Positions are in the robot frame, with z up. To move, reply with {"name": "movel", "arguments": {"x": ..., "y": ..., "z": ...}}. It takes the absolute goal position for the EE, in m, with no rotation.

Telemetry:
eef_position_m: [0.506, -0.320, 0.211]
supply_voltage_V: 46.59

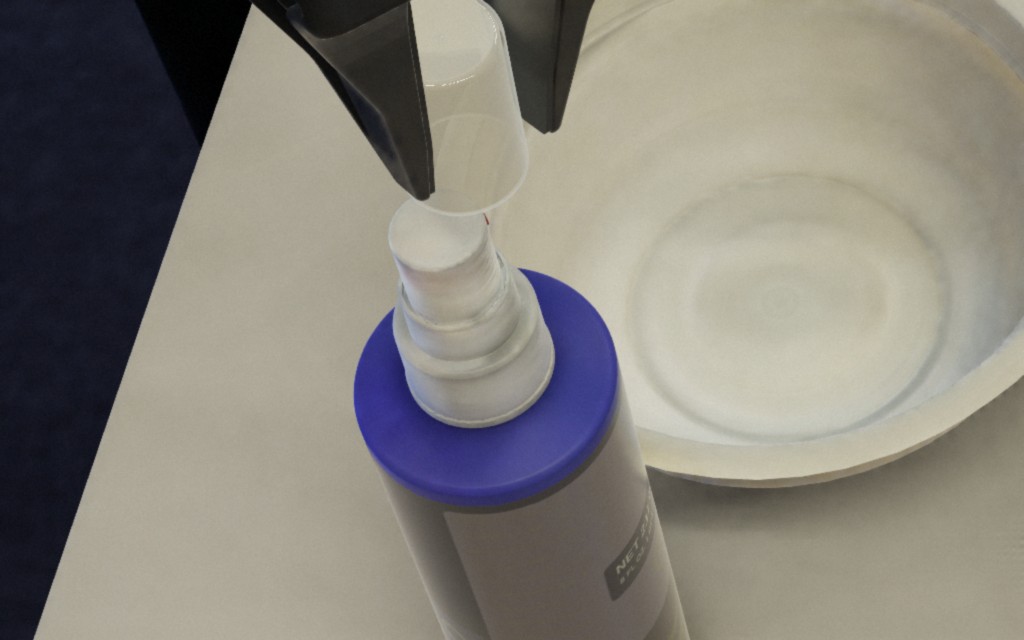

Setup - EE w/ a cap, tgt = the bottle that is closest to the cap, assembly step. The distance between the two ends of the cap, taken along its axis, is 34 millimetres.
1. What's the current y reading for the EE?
-0.320 m
